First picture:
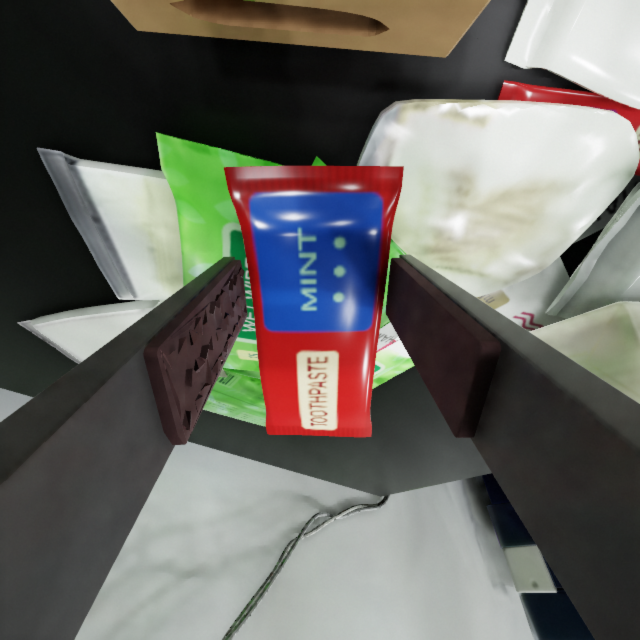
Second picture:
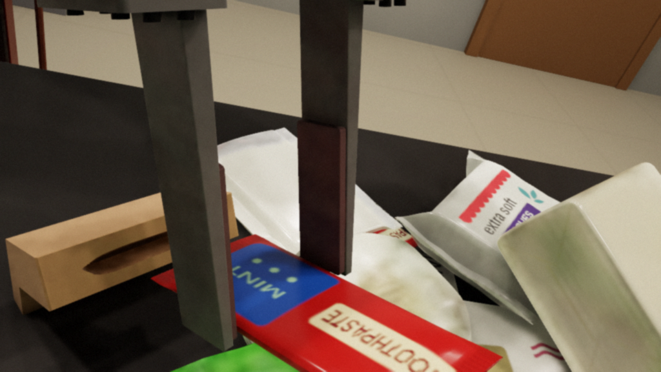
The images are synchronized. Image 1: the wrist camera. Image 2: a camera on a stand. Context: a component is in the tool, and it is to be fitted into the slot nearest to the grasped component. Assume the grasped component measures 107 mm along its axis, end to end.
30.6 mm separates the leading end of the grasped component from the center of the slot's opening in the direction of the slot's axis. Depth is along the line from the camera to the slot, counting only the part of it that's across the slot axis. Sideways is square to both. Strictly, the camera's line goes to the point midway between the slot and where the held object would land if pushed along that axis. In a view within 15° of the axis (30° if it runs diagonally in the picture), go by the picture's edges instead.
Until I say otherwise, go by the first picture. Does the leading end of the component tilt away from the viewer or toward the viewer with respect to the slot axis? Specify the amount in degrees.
11° toward
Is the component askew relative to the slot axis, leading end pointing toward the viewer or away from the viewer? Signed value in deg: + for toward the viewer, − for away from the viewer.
+11
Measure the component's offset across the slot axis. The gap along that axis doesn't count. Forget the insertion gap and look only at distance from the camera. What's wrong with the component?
Too close to the camera.
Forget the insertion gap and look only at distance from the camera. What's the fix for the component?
Move it away from the camera.
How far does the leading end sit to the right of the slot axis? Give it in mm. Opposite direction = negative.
+9
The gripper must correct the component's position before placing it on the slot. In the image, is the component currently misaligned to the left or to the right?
To the right
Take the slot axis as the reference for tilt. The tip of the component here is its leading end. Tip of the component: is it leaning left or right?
Left.
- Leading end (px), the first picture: (314, 164)
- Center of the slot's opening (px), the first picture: (283, 17)
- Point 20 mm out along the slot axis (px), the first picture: (281, 116)
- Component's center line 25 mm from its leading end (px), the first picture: (317, 257)
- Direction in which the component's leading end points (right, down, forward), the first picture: [-0.02, -0.88, -0.47]
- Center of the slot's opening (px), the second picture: (146, 248)
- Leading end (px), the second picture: (207, 254)
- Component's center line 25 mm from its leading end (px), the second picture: (252, 279)
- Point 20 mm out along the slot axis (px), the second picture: (171, 258)
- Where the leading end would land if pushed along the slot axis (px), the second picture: (166, 239)
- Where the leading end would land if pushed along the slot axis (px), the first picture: (321, 19)
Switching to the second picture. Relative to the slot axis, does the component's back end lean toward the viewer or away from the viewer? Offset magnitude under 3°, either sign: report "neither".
Away
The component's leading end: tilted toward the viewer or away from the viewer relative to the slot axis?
Toward
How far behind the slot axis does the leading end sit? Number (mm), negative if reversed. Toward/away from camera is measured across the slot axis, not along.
+7
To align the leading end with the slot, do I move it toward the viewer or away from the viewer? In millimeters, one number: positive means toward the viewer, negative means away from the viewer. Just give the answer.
+7
